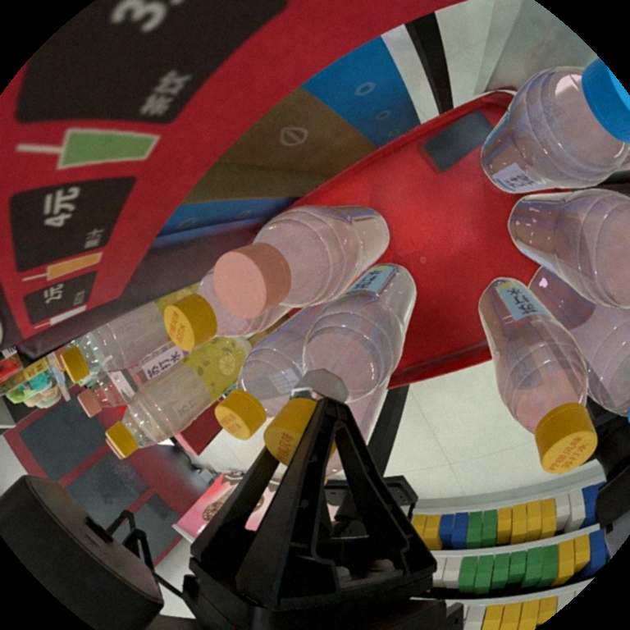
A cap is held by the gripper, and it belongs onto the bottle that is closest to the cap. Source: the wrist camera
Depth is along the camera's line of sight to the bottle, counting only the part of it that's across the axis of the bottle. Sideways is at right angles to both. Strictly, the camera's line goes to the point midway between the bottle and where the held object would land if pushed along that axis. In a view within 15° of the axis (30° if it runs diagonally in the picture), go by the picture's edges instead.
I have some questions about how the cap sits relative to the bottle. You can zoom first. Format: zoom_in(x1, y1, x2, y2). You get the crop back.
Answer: zoom_in(260, 360, 380, 480)
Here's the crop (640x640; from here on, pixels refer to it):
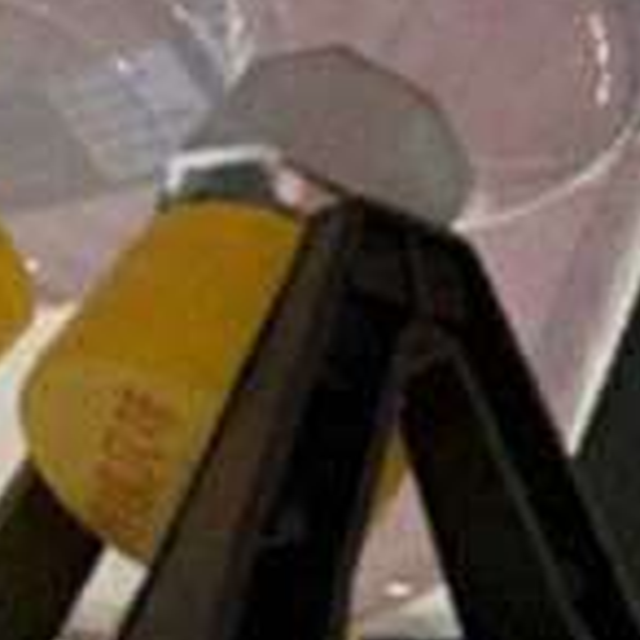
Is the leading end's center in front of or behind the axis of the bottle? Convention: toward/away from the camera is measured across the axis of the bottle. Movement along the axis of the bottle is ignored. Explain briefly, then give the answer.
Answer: Leading end at (278, 344), bottle at (277, 258)
Gap along the axis ≈ 5.4 mm
Pushed straight on, it lands at (304, 303)
Its miss has a component of 23.7 px away from the viewer
Scale that way ≈ 7.01 px/mm
Offset = 23.7 / 7.01 = 3.4 mm
Answer: Behind
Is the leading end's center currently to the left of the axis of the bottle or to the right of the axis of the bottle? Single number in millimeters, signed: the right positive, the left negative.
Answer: 4.3
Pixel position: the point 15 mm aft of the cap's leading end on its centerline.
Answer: (194, 462)
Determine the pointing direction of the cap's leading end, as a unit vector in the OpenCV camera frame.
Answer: [0.44, -0.36, 0.82]
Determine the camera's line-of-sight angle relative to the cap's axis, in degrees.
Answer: 53 deg
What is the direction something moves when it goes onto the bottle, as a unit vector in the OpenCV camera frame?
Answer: [0.43, -0.38, 0.82]
